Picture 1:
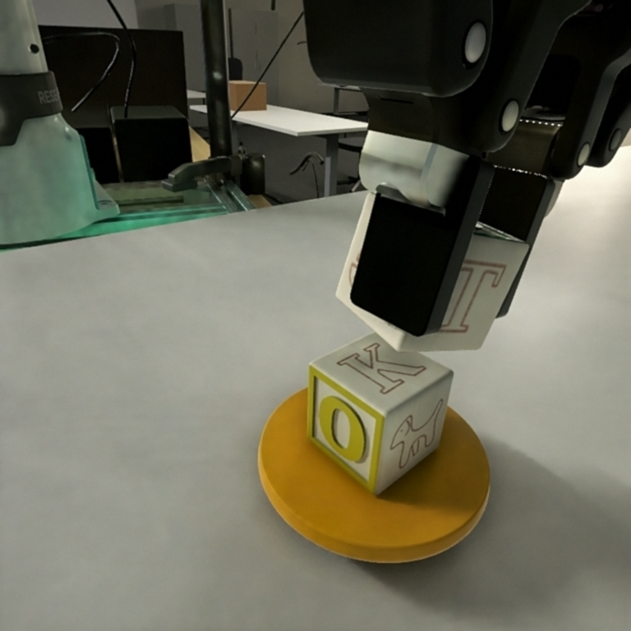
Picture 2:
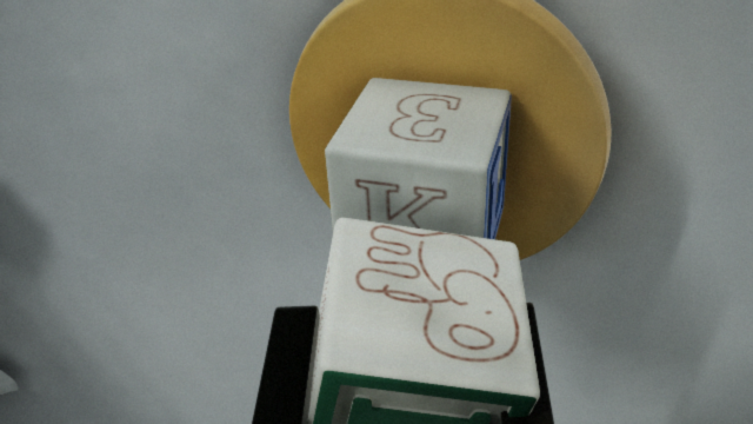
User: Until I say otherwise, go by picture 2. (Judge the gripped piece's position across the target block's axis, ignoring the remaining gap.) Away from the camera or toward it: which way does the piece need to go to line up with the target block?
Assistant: toward
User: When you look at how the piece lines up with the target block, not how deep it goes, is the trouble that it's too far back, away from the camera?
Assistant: Yes
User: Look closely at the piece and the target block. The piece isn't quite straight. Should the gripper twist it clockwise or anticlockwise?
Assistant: anticlockwise
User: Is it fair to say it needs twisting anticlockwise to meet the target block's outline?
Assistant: Yes
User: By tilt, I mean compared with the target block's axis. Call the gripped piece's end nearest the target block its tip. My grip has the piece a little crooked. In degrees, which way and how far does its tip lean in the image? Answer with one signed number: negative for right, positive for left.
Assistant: 15°
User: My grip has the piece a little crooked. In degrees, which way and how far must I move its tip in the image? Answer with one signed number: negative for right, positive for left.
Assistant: -15°
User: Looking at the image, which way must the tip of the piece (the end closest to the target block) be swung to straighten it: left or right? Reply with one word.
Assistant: right
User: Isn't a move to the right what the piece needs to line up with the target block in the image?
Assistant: No
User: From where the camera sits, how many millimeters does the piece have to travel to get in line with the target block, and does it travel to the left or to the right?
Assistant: 5.2 mm, to the left
